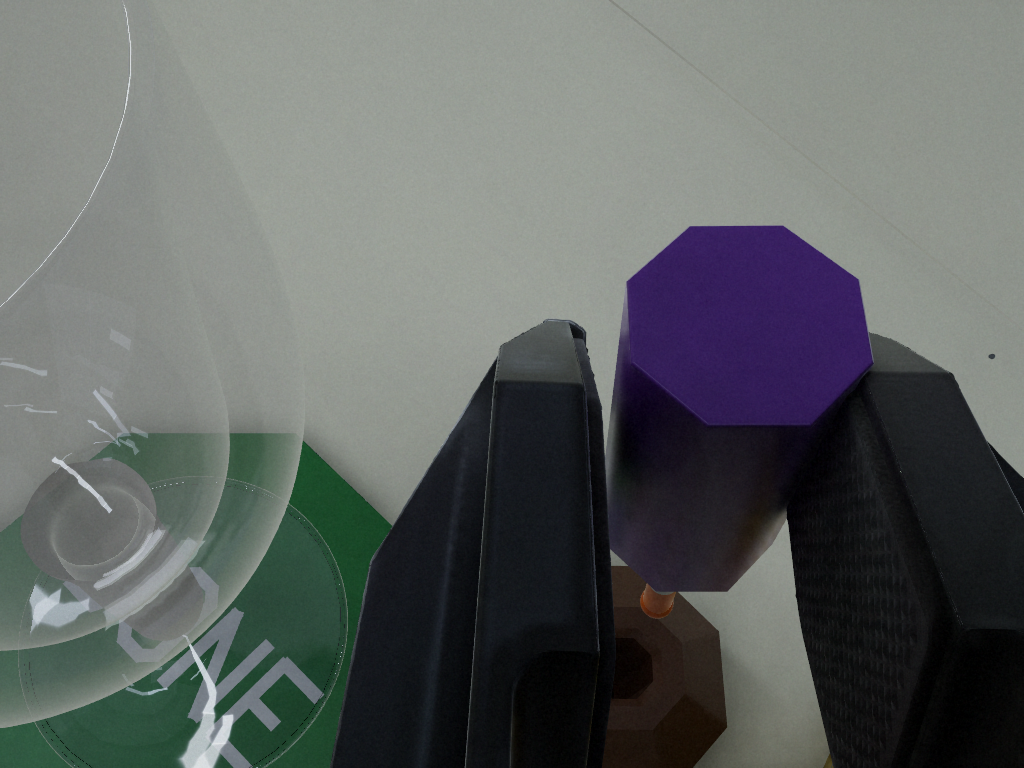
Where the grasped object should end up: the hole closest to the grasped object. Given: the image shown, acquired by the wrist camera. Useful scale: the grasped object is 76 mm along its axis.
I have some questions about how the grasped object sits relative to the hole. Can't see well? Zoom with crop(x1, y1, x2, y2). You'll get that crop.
crop(480, 418, 830, 768)
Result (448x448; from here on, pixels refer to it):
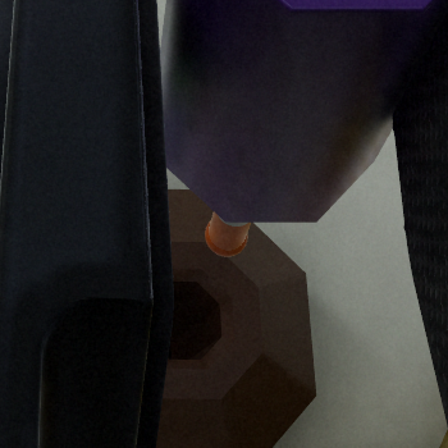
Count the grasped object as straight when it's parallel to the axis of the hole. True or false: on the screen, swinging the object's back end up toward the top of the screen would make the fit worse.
True
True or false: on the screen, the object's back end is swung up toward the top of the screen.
True
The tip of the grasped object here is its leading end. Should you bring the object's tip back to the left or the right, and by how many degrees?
The left, 8°
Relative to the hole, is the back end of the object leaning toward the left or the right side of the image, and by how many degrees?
Toward the left side, 8 degrees
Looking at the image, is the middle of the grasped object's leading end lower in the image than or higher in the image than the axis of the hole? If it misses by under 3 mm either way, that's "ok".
ok
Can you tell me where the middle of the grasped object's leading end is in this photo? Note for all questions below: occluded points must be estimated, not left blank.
[224, 241]
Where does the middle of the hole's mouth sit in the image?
[185, 318]
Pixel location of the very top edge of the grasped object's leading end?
[223, 222]
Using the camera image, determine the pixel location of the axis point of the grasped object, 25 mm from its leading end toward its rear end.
[249, 164]
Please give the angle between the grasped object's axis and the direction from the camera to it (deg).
17
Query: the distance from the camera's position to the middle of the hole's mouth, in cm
19.9 cm
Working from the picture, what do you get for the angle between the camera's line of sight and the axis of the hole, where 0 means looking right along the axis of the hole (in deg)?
15
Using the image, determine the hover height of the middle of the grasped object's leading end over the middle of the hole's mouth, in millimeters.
49.2
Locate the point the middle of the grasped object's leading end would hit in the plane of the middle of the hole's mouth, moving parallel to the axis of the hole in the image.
[145, 316]
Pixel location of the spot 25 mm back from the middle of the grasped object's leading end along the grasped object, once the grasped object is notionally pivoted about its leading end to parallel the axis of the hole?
[286, 181]
